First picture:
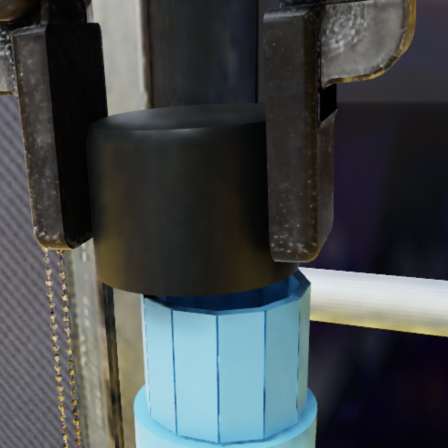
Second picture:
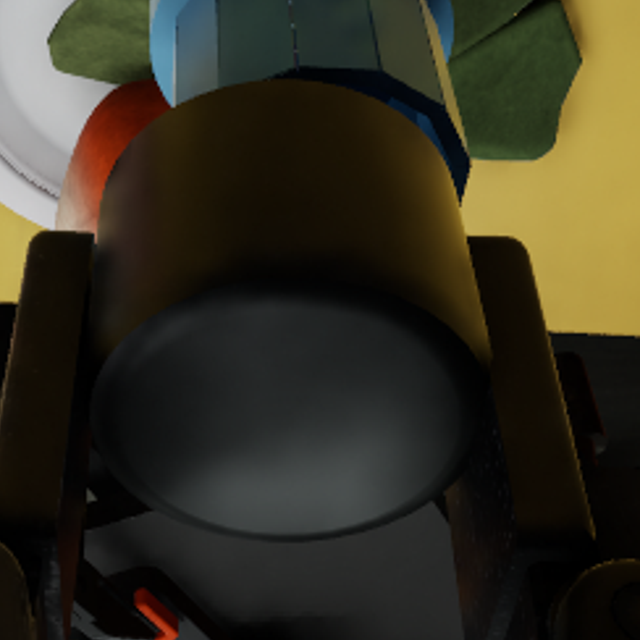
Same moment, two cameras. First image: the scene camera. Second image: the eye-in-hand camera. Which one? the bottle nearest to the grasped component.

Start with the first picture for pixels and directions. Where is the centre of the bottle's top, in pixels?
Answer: (223, 282)

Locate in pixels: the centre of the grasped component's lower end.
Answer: (196, 265)

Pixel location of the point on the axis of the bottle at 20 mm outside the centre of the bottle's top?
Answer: (222, 176)

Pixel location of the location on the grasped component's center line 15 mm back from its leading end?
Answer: (192, 185)

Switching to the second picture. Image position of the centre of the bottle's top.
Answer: (318, 187)

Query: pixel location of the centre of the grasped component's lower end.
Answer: (276, 225)

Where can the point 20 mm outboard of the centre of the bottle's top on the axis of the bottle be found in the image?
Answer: (334, 326)

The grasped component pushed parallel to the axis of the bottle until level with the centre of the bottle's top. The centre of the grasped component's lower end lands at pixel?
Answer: (274, 202)

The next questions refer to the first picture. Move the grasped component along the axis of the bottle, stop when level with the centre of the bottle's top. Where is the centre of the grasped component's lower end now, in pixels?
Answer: (196, 284)

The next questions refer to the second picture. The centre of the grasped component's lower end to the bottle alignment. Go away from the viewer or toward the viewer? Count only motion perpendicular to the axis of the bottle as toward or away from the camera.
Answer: toward

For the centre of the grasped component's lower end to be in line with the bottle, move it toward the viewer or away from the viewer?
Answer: toward

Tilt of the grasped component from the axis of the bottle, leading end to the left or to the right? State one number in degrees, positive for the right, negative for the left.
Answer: 1.4

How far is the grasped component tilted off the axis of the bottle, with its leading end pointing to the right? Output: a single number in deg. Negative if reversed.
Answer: 1.4

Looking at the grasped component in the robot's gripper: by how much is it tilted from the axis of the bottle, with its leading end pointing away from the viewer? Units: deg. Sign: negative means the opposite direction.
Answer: 3.2

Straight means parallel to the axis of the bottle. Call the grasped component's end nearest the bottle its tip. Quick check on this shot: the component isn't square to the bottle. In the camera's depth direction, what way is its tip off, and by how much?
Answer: Away from the camera, 3.2°

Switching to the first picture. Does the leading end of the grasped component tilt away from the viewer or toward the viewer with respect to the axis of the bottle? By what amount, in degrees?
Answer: 3.4 deg toward

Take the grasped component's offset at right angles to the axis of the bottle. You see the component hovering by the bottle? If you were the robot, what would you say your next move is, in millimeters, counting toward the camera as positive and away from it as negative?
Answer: -0.8 mm

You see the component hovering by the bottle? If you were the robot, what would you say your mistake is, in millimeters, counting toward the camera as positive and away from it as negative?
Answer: +0.8 mm
